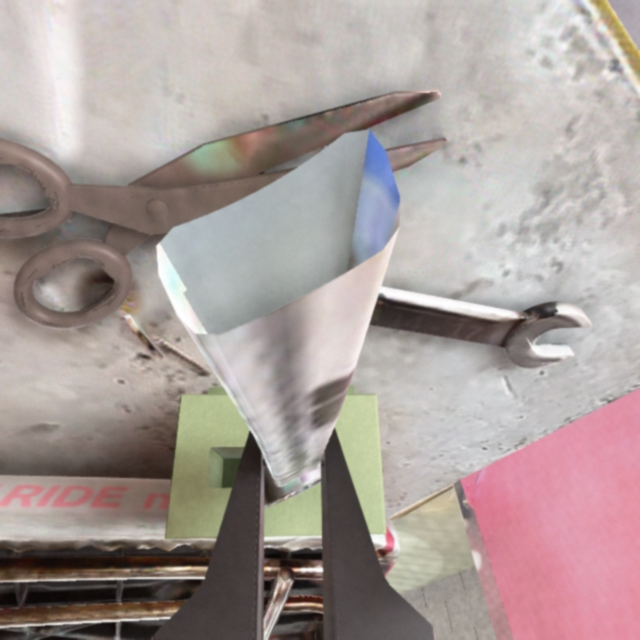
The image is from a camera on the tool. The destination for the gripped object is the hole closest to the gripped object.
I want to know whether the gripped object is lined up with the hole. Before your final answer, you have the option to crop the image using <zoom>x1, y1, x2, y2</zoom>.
<zoom>190, 320, 460, 590</zoom>
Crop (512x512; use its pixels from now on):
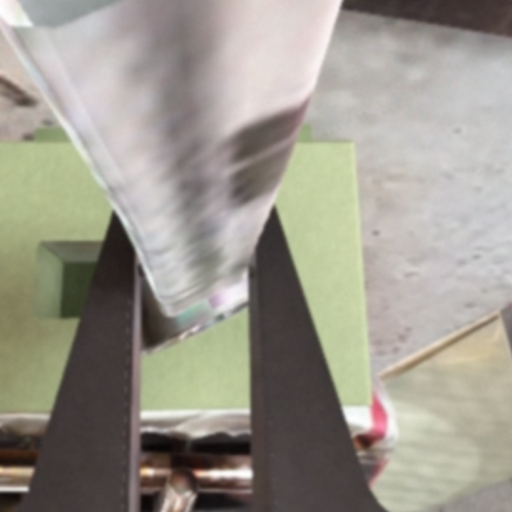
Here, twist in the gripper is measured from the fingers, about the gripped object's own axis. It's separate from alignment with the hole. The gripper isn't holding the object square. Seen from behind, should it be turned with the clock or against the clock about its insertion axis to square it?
It should be turned with the clock.
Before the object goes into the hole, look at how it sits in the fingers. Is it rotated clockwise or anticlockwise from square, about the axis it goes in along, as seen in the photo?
It's rotated anticlockwise from square.
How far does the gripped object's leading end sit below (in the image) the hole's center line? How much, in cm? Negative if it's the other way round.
+0.41
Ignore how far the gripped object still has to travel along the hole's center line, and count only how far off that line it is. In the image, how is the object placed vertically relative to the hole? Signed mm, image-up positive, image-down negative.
-4.1 mm
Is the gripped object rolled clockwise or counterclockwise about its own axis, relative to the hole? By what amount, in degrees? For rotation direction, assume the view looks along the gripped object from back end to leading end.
Counterclockwise, 25 degrees
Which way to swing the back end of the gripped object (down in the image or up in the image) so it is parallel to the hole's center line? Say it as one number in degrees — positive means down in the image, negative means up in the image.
+1
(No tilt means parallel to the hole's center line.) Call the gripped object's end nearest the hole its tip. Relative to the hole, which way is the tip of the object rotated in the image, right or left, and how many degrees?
Right, 2 degrees
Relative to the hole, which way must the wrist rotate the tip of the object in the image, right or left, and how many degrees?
Left, 2 degrees
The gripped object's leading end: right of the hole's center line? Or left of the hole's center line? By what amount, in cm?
Right, 1.37 cm
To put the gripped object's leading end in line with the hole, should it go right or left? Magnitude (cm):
Left, 1.37 cm
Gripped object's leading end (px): x=200, y=298
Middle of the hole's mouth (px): x=107, y=278
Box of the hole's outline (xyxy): [31, 239, 180, 318]
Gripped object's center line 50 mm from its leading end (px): x=188, y=236
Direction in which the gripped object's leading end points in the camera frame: [-0.03, 0.42, 0.91]
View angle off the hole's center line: 7 degrees
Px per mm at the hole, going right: 6.7
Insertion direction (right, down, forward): [-0.06, 0.40, 0.91]
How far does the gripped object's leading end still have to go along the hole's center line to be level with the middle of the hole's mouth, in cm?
Can't tell exactly from nearly end-on: probably 1.60 to 3.00 cm. A side view would settle it.
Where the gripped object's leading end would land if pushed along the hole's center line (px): x=198, y=307
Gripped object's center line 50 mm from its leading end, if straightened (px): x=210, y=248
